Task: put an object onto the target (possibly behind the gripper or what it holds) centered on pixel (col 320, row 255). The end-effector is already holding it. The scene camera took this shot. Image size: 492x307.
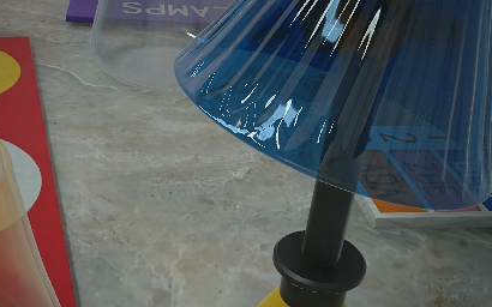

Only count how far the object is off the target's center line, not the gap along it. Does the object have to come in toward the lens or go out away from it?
in
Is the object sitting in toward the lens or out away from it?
out
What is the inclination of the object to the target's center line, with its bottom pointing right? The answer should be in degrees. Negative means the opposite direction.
-12
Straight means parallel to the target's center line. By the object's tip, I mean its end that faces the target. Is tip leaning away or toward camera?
toward
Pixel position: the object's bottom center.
(330, 117)
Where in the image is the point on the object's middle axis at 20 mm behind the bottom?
(359, 54)
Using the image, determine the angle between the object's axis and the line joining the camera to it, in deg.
72
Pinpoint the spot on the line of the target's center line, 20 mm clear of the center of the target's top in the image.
(332, 201)
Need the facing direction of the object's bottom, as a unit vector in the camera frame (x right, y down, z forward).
[-0.31, 0.83, 0.46]
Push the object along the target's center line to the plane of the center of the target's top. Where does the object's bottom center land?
(306, 235)
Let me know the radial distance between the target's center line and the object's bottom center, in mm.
11
